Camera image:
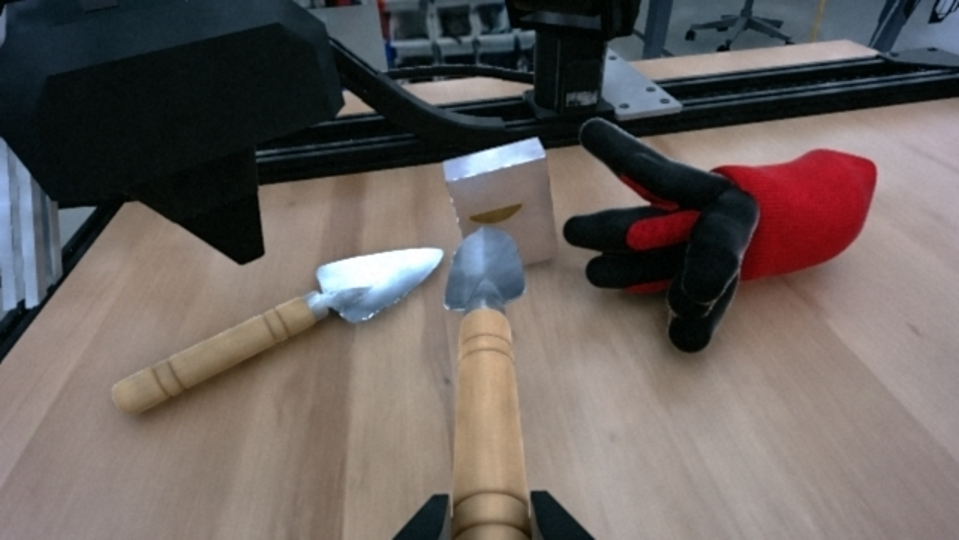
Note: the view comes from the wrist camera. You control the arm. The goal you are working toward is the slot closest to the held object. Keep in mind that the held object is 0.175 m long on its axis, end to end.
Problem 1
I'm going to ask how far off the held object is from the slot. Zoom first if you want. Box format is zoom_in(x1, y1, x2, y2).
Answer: zoom_in(320, 100, 570, 350)
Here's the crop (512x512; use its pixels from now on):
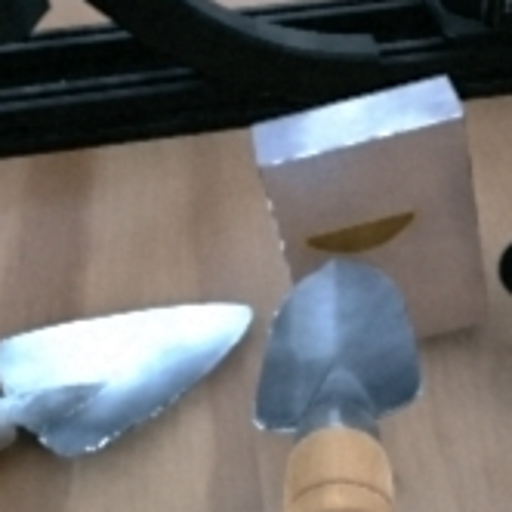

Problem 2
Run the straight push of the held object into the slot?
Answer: Not yet. Swing the held object's back end 5° to the right and 11° away from the viewer, pivoting on its leading end. Move the held object 7.6 mm to the right and 8.9 mm away from the viewer. Then slide it straight in.
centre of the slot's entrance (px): (362, 238)
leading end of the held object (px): (336, 259)
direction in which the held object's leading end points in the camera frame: [0.00, -0.51, 0.86]
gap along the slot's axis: 17.9 mm
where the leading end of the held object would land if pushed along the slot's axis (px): (325, 218)
